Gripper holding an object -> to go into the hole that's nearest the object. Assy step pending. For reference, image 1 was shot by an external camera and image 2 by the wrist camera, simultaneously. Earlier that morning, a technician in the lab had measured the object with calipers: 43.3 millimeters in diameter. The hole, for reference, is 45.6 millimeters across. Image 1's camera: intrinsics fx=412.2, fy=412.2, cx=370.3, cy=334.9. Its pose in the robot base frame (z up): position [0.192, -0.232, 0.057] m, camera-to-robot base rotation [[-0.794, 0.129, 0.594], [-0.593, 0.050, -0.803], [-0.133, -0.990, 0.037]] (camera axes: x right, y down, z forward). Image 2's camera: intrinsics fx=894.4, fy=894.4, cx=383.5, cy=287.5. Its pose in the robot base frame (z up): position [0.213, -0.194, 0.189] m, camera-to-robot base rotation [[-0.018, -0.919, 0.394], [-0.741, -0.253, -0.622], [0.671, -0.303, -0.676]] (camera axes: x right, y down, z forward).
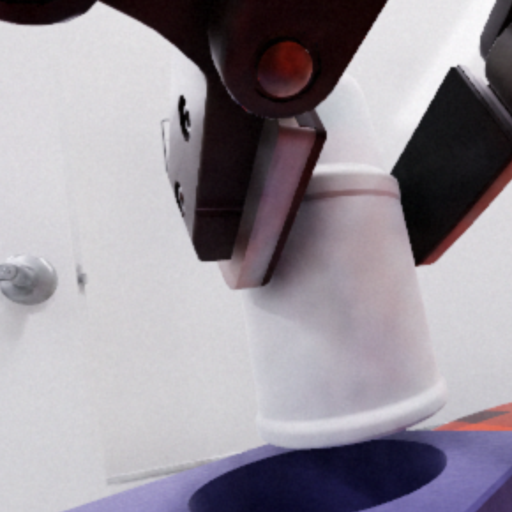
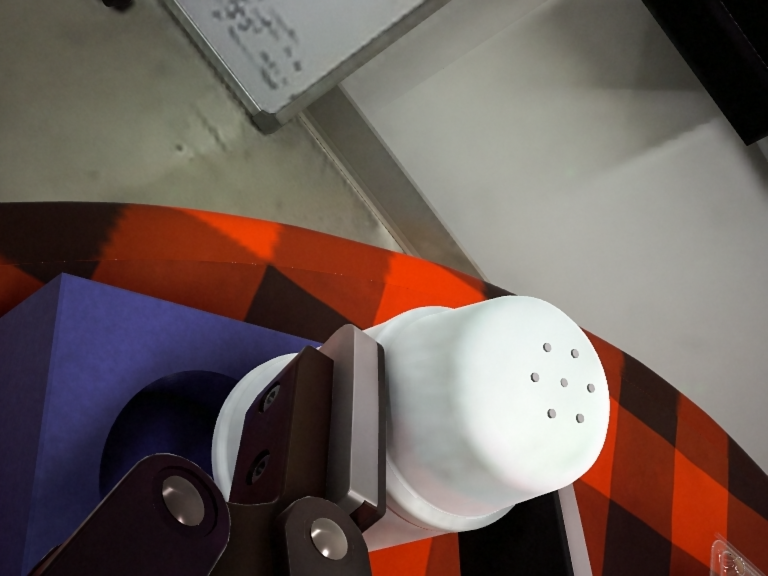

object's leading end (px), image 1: [354, 411]
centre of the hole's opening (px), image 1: [322, 471]
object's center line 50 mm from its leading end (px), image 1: [312, 188]
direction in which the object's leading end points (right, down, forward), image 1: [0.18, 0.98, 0.10]
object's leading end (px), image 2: [308, 458]
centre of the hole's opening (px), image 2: [209, 483]
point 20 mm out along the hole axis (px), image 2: [269, 466]
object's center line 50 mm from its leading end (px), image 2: [462, 413]
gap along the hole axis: 7.5 mm
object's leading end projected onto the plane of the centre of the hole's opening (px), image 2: [286, 464]
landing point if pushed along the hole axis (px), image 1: [358, 444]

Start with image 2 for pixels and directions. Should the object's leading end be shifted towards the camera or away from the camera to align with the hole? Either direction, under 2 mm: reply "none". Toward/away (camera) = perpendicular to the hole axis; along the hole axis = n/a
towards

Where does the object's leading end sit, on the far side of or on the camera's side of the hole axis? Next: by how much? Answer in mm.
far side, 19.2 mm

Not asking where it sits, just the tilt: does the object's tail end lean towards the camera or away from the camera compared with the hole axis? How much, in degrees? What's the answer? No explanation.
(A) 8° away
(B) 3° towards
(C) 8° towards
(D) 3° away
C

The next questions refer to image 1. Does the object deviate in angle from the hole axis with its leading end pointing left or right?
right
